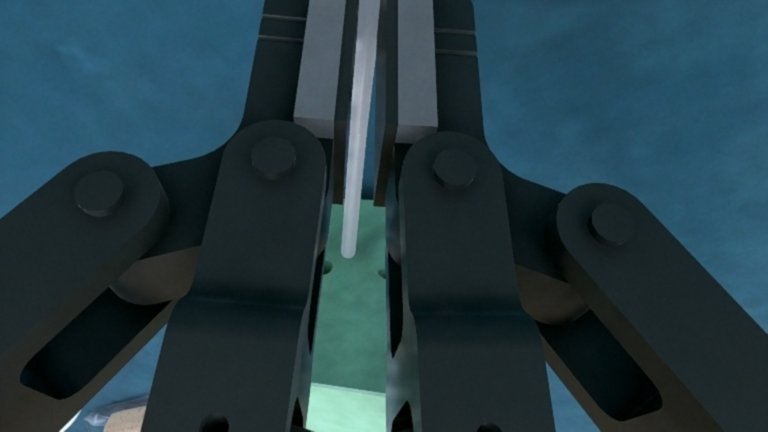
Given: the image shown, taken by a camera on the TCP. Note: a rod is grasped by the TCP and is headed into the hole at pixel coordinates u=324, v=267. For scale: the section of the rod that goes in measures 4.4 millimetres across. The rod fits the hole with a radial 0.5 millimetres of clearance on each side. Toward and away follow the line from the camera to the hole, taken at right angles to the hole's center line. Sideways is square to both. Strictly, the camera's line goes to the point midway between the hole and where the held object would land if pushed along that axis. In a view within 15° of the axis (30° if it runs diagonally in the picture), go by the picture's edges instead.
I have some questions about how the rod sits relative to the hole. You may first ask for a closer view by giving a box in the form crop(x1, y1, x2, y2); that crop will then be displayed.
crop(270, 190, 390, 310)
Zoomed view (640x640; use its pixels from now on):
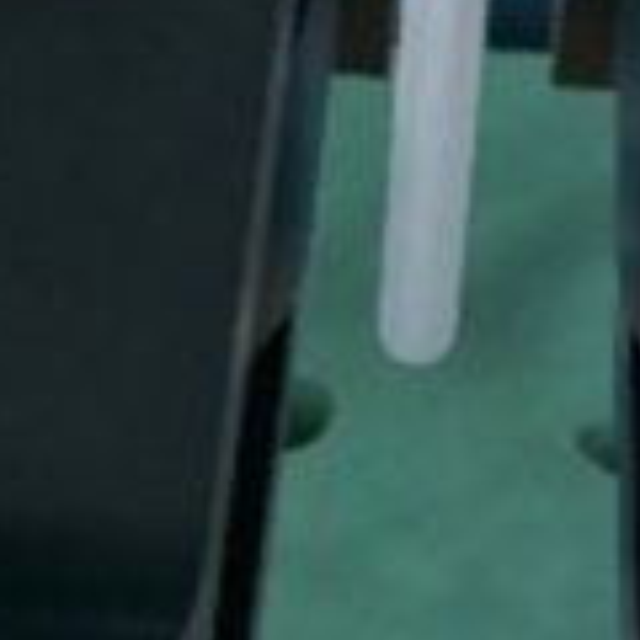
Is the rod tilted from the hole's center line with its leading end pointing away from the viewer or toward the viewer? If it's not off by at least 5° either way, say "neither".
Away
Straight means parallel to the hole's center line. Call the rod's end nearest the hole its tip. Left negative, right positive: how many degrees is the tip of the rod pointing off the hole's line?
-11°
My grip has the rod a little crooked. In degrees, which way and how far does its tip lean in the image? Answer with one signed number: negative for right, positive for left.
11°
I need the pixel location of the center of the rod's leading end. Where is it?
[416, 335]
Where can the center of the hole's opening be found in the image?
[290, 413]
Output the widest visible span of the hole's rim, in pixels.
91 px
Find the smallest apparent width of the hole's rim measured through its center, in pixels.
71 px
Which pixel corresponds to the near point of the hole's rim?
[303, 447]
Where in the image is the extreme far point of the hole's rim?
[277, 380]
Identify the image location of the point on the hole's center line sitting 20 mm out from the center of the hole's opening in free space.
[196, 202]
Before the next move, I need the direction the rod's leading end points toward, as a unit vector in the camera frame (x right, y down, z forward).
[-0.09, 0.53, 0.84]
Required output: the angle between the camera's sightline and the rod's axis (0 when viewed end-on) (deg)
28°
